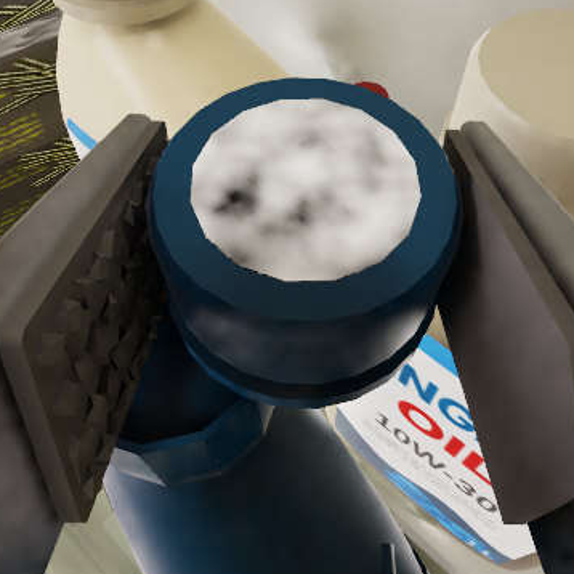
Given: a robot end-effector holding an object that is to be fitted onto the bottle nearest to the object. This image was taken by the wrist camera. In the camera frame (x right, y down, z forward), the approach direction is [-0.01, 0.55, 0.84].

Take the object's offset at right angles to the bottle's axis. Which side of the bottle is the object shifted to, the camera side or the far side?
The far side, 2.3 mm.
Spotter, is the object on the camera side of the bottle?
No
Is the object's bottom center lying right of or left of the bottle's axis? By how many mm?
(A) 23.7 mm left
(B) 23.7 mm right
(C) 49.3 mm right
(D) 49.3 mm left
B
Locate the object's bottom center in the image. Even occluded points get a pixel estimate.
(303, 279)
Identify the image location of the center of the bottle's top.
(161, 338)
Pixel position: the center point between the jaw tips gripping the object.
(305, 196)
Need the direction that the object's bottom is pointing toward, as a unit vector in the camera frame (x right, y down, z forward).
[-0.03, 0.50, 0.87]
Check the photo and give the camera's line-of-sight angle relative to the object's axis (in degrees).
28
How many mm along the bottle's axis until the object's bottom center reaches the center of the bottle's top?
4.9 mm
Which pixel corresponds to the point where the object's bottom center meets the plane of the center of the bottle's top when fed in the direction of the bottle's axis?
(302, 294)
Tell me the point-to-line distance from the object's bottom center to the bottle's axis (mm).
23.8
